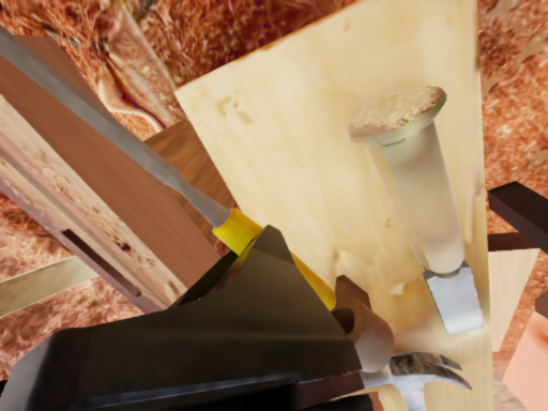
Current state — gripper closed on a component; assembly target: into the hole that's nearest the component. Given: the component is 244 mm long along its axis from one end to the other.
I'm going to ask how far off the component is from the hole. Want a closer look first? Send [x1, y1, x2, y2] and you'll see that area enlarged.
[290, 260, 400, 370]
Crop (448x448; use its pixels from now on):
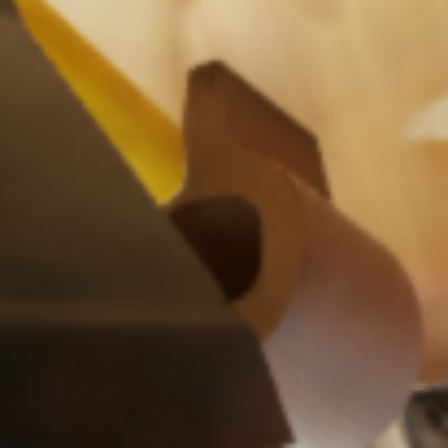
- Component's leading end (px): (147, 174)

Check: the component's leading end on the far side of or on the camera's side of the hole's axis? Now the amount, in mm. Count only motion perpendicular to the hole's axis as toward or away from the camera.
9.0 mm to the far side

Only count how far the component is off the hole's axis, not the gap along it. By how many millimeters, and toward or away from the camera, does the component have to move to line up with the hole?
9.0 mm toward the camera.
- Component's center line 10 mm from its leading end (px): (119, 151)

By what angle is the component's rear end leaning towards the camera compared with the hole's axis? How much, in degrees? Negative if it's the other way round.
+9

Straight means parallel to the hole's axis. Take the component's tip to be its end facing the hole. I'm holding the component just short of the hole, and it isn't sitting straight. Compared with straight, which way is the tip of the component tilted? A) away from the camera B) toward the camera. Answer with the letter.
A
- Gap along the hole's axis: 12.9 mm
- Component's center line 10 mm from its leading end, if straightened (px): (113, 149)
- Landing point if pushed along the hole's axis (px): (189, 204)
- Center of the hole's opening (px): (204, 251)
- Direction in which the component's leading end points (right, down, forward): [0.64, 0.62, 0.45]
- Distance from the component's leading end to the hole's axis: 10.7 mm
